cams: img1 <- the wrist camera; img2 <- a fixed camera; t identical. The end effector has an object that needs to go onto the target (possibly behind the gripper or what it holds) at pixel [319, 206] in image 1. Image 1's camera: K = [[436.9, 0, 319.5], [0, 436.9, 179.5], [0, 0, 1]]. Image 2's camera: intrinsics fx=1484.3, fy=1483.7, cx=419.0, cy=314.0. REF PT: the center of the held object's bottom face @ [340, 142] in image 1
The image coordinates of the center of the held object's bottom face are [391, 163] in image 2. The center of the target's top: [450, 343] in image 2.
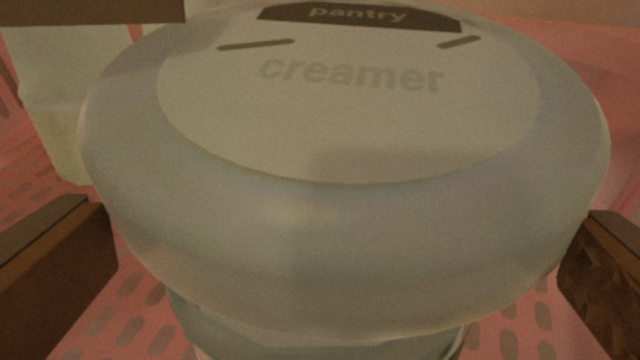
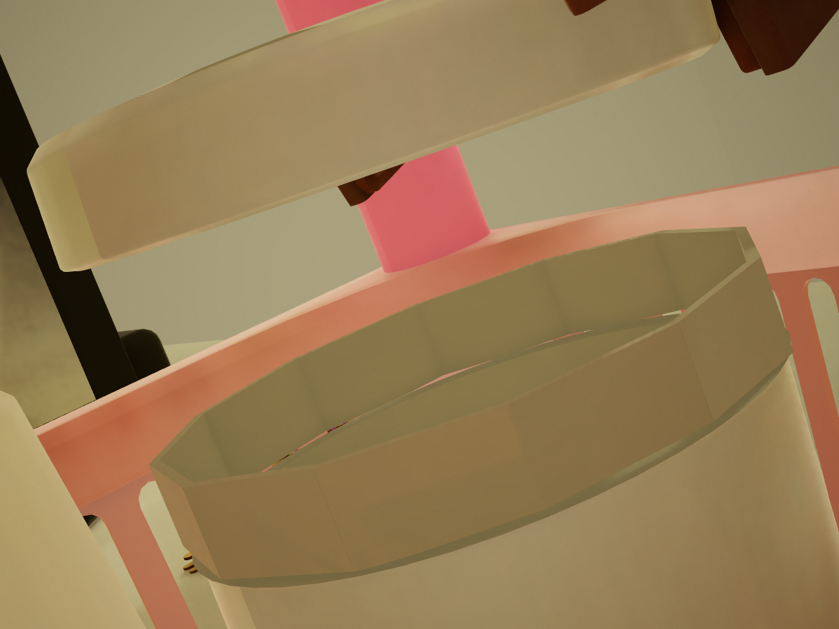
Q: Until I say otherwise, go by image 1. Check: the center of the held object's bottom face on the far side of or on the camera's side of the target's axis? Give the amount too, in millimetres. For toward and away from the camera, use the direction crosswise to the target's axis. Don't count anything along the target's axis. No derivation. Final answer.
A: camera's side, 6.8 mm
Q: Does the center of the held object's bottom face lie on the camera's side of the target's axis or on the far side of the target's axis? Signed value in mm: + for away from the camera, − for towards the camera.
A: -6.8
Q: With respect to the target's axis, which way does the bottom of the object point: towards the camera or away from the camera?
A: away
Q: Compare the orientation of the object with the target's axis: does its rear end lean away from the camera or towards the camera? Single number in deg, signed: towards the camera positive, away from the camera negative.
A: 3.1
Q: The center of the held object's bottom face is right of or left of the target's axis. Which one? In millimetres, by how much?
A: right, 4.7 mm
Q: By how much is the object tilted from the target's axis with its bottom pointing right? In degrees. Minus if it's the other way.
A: -0.6
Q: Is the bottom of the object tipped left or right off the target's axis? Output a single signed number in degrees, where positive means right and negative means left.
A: -0.6
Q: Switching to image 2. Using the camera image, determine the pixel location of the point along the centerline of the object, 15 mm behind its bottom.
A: [352, 53]
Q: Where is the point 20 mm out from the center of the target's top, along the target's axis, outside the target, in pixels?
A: [394, 197]
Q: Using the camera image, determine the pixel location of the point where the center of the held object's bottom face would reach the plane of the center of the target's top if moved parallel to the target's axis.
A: [454, 329]
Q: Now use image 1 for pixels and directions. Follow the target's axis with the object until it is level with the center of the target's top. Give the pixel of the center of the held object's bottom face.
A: [338, 225]
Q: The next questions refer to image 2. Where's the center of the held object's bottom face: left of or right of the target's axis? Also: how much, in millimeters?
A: right, 1.1 mm
